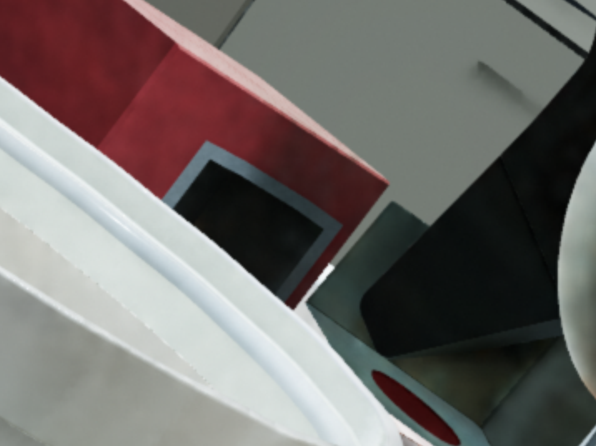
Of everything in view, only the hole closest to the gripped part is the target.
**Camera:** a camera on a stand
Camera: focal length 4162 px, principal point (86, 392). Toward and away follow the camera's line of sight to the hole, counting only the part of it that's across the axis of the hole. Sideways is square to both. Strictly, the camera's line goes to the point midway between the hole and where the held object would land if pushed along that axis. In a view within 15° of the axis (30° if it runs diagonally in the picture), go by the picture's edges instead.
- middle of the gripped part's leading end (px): (372, 296)
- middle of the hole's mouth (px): (226, 250)
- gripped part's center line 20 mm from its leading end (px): (465, 362)
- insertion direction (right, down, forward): [-0.62, -0.55, 0.56]
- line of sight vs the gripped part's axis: 65 degrees
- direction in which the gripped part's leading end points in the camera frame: [-0.71, -0.54, 0.46]
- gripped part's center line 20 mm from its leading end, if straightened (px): (454, 364)
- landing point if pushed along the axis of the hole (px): (248, 193)
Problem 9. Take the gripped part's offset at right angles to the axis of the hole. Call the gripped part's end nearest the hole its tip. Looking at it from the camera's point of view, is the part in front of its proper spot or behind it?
front
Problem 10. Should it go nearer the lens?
No
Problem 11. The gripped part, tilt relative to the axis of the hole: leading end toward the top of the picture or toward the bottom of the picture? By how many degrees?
4 degrees down
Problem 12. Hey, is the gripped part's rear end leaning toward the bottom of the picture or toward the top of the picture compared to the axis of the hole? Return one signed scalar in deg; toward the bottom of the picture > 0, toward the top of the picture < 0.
-4
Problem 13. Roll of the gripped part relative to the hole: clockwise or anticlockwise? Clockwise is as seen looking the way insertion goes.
clockwise
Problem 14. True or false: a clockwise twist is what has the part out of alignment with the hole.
True
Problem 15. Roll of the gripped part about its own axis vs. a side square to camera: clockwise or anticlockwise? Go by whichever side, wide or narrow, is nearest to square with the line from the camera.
clockwise
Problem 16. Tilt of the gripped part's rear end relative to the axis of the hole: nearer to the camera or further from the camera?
further
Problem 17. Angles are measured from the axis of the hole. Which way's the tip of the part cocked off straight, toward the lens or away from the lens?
Toward
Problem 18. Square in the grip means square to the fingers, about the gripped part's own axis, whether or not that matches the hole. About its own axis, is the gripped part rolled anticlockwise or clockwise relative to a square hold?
clockwise
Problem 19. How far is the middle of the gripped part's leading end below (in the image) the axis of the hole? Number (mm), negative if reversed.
-9.5
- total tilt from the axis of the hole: 8 degrees
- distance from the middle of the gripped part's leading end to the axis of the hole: 11.1 mm
